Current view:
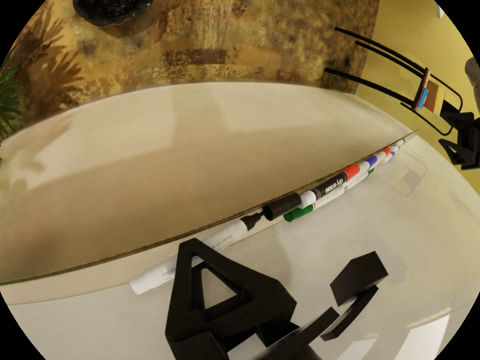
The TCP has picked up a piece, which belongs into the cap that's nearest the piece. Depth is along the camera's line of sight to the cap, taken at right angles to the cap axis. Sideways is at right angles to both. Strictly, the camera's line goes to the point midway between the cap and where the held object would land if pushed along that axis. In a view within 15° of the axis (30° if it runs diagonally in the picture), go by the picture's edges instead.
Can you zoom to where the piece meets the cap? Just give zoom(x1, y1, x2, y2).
zoom(230, 160, 330, 260)
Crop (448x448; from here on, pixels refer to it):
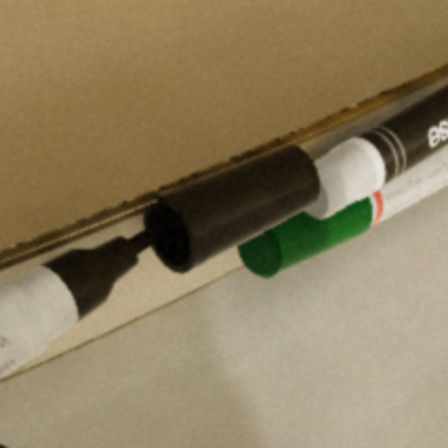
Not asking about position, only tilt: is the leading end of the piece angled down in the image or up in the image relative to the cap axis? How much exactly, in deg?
8.2° up
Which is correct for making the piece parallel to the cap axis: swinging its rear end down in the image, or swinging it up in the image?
Up
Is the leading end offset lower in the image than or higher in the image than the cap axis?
Higher
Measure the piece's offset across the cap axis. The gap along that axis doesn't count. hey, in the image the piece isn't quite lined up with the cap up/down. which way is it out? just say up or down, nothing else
up
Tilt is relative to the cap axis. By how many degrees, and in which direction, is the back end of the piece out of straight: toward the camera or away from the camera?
2.0°, toward the camera
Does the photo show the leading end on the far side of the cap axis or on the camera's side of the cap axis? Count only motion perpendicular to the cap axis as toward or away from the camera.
Far side
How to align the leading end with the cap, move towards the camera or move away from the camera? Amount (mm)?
3.1 mm towards
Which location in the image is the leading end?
(154, 233)
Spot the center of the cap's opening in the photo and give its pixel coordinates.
(168, 234)
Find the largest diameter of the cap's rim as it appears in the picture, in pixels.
68
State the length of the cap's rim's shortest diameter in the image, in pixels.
35
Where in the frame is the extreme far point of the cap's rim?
(152, 241)
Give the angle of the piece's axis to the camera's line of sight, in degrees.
58.0
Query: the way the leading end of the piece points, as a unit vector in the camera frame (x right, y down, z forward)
[0.78, -0.37, 0.50]
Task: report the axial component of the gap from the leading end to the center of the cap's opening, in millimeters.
1.3
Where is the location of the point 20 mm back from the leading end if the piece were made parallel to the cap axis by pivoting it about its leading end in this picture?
(74, 267)
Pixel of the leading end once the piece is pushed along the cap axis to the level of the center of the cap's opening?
(158, 231)
